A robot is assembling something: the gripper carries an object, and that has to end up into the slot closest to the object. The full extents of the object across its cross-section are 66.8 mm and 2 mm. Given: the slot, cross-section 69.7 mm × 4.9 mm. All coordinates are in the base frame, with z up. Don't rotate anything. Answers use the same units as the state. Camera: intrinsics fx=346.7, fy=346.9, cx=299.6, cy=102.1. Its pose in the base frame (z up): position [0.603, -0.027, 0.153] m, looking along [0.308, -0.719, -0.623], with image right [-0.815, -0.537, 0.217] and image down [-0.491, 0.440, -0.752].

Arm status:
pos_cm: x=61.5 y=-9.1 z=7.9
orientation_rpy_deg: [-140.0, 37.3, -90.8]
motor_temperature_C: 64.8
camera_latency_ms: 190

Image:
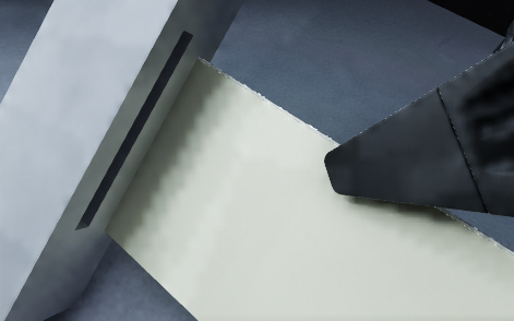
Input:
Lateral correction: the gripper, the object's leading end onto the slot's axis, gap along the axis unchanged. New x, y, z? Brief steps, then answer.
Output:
Now at x=61.5 y=-9.1 z=7.9
Move by x=0.0 y=0.6 z=1.0
x: 61.5 + 0.0 = 61.5
y: -9.1 + 0.6 = -8.5
z: 7.9 + 1.0 = 8.9
So: x=61.5 y=-8.5 z=8.9
